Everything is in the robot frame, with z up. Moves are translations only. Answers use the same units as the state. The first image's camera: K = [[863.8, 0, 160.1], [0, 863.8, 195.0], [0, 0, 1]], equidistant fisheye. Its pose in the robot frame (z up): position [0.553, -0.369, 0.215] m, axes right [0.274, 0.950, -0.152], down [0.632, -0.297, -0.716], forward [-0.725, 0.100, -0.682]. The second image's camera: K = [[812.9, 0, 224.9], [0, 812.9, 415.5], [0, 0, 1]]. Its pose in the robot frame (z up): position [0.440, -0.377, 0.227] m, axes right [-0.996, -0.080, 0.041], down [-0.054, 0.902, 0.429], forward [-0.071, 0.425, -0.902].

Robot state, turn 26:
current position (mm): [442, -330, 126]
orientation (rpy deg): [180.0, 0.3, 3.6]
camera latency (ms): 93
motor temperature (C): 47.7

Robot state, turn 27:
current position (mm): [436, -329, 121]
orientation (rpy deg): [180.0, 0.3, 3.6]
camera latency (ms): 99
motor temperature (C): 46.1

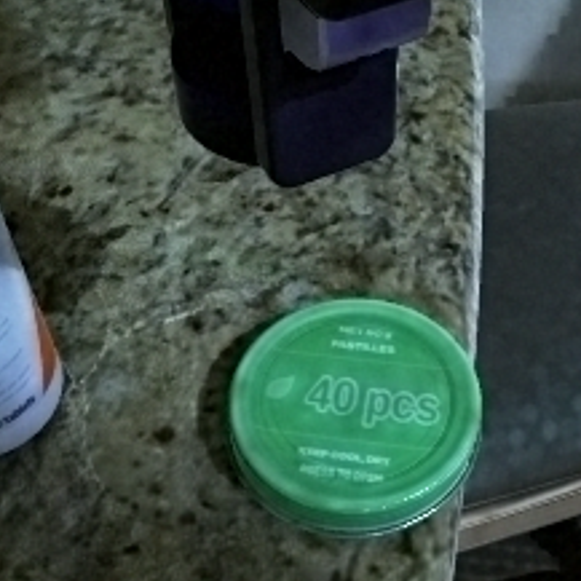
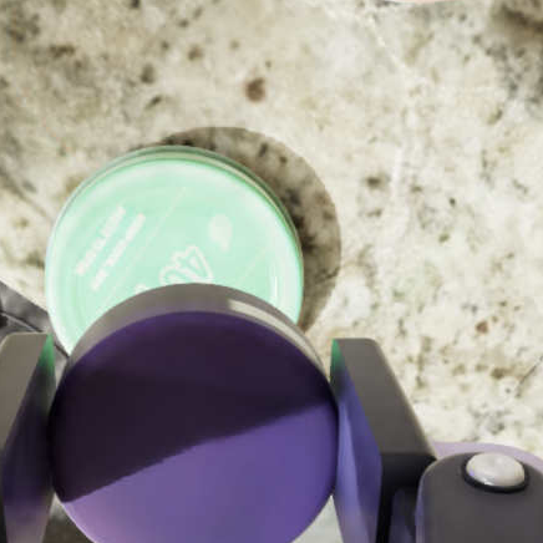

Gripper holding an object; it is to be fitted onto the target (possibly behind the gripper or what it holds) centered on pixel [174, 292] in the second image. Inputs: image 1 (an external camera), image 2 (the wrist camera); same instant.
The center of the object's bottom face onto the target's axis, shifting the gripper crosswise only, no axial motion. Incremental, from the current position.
[4, 13, 0]

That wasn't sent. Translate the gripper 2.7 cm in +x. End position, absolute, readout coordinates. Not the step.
[463, -329, 121]

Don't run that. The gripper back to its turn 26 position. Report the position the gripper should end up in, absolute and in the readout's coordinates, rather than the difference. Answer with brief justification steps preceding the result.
Now at [436, -329, 121]
Move by [6, -1, 5]
x: 436 + 6 = 442
y: -329 - 1 = -330
z: 121 + 5 = 126
Final answer: [442, -330, 126]
